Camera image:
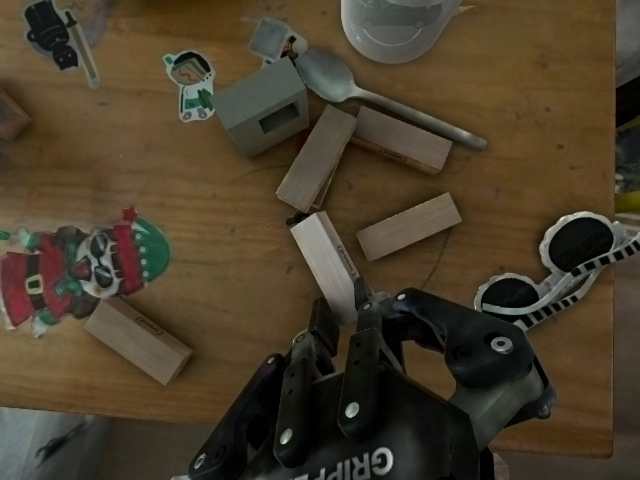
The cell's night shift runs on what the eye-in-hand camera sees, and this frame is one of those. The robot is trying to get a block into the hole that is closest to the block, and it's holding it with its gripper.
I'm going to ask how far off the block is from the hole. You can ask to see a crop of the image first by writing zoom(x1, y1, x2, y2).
zoom(100, 50, 400, 350)
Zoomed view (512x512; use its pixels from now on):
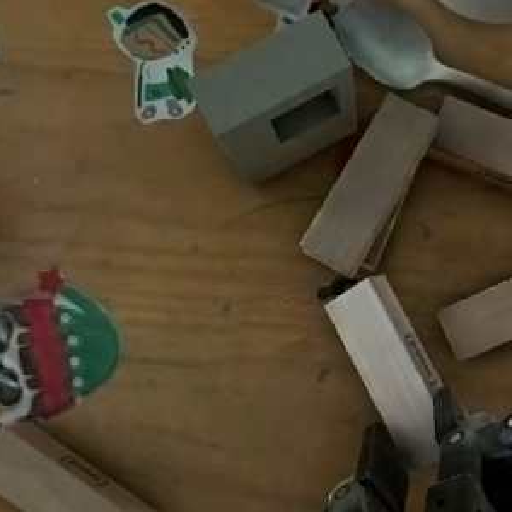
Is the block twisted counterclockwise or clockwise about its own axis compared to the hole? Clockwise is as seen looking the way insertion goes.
Counterclockwise
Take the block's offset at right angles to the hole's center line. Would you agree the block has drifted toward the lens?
No
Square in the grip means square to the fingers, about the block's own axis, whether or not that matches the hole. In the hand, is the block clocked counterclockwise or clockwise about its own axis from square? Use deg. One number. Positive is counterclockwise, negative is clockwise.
+15
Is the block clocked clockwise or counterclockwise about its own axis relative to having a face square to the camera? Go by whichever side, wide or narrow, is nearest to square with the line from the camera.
Counterclockwise
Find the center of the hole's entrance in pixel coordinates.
[307, 115]
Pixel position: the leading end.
[353, 289]
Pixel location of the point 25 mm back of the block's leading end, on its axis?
[382, 343]
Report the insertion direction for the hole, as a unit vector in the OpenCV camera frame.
[-0.48, -0.87, 0.06]
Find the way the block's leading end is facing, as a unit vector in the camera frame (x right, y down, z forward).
[-0.47, -0.88, 0.08]
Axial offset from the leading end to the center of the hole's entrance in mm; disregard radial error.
71.5 mm
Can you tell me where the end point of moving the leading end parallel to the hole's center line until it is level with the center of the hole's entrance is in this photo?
[272, 142]
